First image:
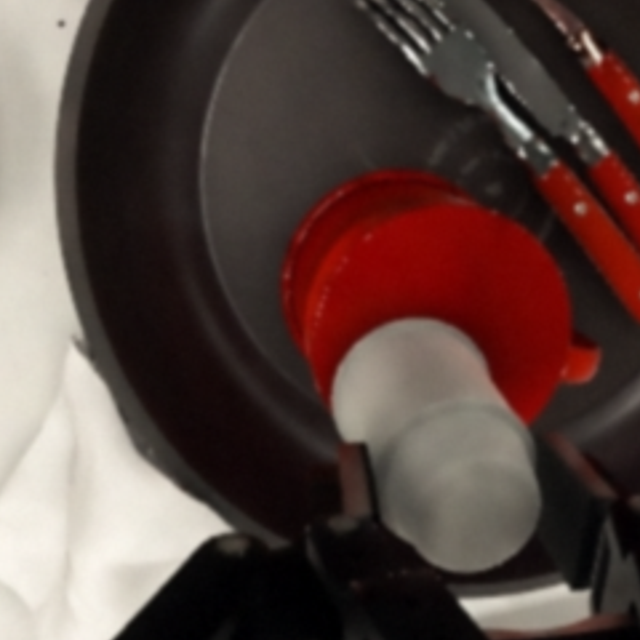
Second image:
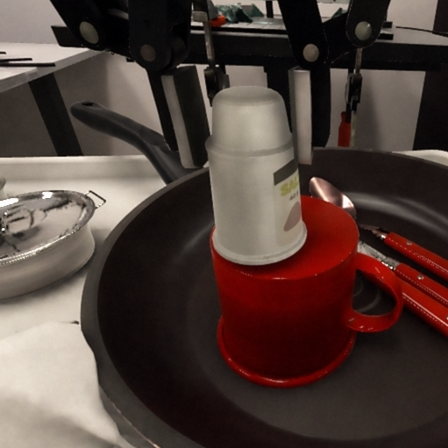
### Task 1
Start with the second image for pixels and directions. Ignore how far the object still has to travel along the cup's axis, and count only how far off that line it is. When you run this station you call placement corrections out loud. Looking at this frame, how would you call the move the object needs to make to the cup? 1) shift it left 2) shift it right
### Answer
2
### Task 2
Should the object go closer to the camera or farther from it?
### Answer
Farther
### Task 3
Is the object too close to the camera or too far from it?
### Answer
Too close
